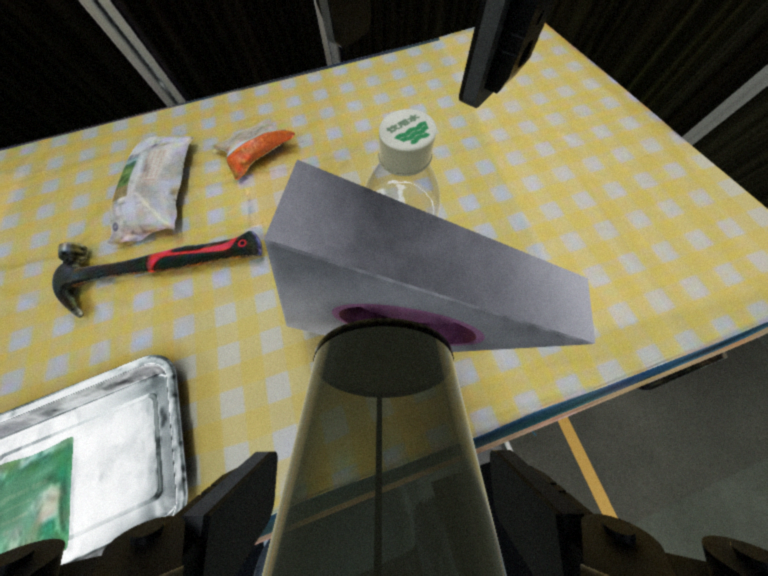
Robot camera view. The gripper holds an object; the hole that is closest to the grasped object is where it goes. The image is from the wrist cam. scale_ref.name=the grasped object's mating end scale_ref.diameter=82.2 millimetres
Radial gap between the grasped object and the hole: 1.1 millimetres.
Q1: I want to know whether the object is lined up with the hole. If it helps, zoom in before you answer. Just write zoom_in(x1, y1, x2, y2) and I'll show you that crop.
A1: zoom_in(220, 176, 620, 576)
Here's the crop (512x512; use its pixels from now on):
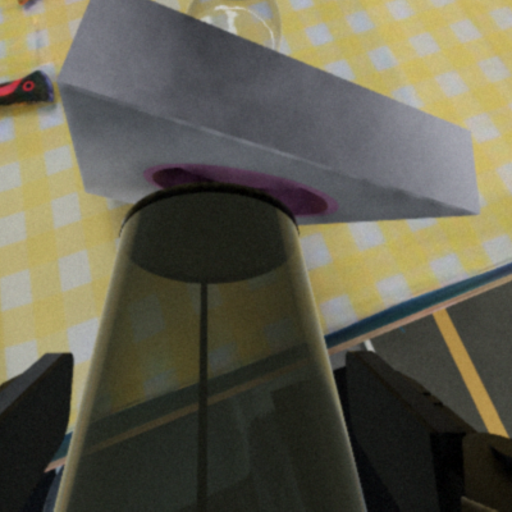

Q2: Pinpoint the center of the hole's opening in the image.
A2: (236, 195)

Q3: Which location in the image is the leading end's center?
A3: (209, 237)

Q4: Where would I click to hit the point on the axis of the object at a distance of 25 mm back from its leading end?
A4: (209, 291)

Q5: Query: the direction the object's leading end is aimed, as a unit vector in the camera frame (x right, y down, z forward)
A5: [0.00, -0.68, 0.73]

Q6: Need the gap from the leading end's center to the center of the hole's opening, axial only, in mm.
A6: 21.6

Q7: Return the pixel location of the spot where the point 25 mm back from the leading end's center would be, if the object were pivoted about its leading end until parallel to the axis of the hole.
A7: (199, 294)

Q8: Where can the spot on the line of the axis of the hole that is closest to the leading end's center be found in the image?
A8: (229, 240)

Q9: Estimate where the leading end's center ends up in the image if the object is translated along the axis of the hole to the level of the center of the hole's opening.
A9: (217, 192)

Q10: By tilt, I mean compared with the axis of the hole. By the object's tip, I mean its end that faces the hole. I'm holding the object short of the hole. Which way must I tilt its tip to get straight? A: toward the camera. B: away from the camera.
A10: A

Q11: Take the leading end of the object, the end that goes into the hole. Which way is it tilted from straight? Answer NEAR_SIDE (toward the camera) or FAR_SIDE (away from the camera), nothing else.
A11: FAR_SIDE

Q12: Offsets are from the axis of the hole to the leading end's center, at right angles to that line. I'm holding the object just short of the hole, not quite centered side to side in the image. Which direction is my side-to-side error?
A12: Leftward.

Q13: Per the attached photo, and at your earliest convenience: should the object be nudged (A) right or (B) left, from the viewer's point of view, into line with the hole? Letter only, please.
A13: A

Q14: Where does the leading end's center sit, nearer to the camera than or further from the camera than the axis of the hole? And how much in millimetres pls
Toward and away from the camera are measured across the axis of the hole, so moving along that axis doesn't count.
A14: Can't tell exactly from this view: somewhere between 10.0 mm nearer and 3.0 mm further. A closer look or another angle would help.
